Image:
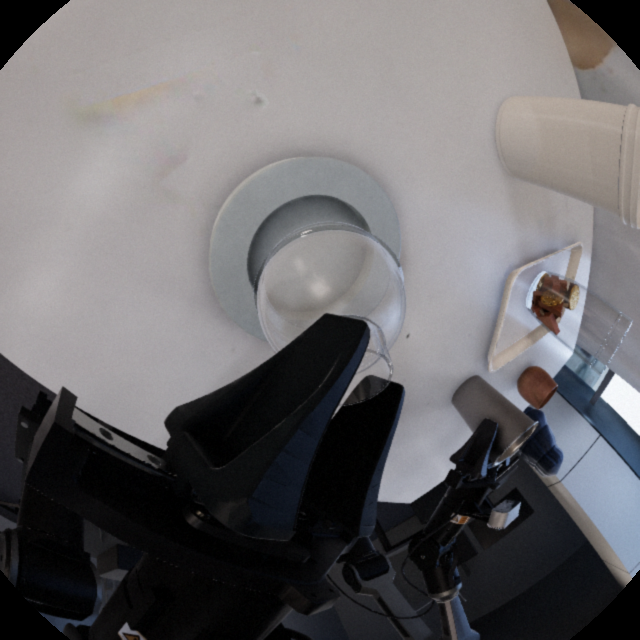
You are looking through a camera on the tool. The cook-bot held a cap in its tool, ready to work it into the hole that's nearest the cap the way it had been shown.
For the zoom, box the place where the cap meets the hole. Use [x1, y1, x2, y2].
[180, 170, 450, 440]
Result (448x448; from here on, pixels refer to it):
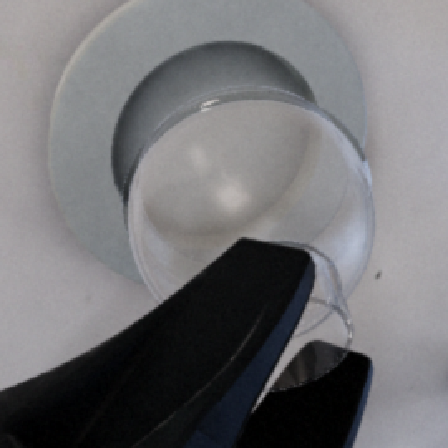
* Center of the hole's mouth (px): [223, 152]
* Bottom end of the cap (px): [244, 186]
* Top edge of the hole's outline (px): [222, 41]
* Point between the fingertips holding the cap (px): [316, 314]
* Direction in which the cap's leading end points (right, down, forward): [-0.09, -0.65, 0.76]
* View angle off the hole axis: 27.5 deg
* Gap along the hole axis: 12.7 mm
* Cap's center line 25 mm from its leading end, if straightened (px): [271, 217]
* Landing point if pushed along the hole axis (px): [233, 173]

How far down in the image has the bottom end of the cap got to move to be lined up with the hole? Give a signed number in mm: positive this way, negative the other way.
-9.6

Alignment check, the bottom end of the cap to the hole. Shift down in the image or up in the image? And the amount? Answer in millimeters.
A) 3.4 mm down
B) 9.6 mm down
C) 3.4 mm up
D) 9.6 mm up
D

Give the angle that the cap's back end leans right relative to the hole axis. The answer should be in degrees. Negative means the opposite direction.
-14.0

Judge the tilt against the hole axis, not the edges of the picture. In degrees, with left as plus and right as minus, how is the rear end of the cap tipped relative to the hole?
+14.0°

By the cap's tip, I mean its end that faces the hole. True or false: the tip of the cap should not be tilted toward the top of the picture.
True

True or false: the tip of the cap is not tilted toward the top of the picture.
False

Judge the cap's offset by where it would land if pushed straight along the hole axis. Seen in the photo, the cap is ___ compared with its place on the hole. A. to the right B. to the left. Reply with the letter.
A

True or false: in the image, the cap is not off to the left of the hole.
True
